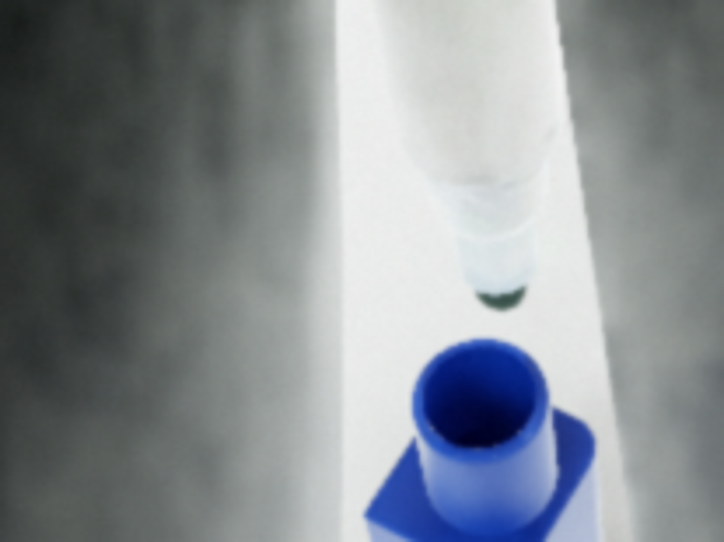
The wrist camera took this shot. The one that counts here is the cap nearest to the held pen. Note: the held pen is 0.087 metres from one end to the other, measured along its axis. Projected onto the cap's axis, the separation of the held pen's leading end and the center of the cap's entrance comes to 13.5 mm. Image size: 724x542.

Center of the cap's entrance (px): (479, 396)
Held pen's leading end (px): (503, 299)
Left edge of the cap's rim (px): (422, 405)
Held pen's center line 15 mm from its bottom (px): (480, 131)
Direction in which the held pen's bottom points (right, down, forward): [0.06, 0.75, 0.66]
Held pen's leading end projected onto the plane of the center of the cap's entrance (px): (518, 415)
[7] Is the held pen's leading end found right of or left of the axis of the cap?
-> Right
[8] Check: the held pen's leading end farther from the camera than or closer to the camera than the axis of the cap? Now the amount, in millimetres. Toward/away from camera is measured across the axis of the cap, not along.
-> 1.8 mm closer
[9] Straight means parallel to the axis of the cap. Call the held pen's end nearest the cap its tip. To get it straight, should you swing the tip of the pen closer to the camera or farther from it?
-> farther
